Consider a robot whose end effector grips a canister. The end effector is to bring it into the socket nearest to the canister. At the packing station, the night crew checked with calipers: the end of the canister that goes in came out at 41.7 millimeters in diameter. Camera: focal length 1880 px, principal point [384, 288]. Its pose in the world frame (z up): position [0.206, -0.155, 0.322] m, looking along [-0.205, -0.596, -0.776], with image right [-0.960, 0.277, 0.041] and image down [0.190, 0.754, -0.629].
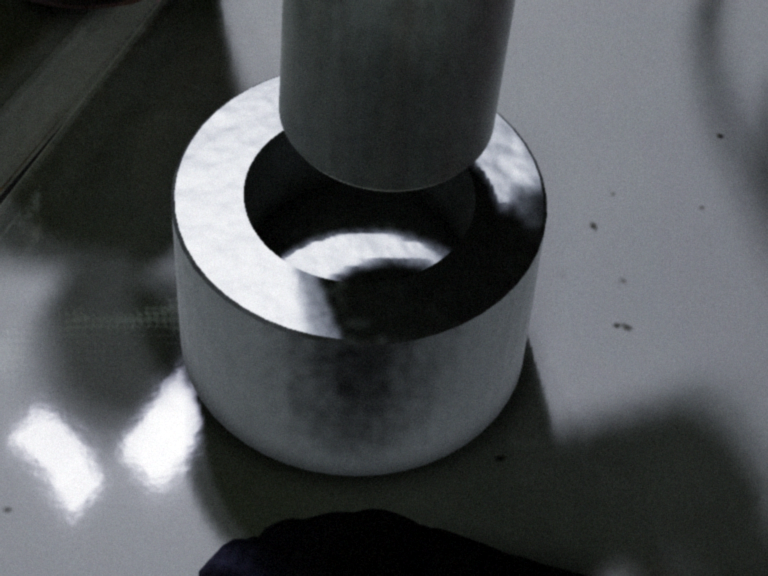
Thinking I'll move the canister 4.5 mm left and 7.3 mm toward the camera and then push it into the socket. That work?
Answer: Yes. It's already straight, so go ahead.

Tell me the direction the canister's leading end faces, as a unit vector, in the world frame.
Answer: [0.01, -0.02, -1.00]

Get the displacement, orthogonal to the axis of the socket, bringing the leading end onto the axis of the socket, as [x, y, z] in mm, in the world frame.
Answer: [6.6, 5.5, 0.0]

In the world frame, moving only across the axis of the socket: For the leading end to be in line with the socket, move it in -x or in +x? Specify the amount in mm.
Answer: +x, 6.6 mm

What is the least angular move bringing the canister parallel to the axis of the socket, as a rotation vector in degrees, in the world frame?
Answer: [1, 1, 0]
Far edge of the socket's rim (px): [364, 110]
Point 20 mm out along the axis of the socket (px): [363, 122]
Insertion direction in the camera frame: [-0.04, 0.63, 0.78]
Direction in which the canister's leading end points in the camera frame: [-0.06, 0.62, 0.78]
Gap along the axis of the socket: 14.2 mm
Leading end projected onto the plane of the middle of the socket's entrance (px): [384, 167]
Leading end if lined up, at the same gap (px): [362, 143]
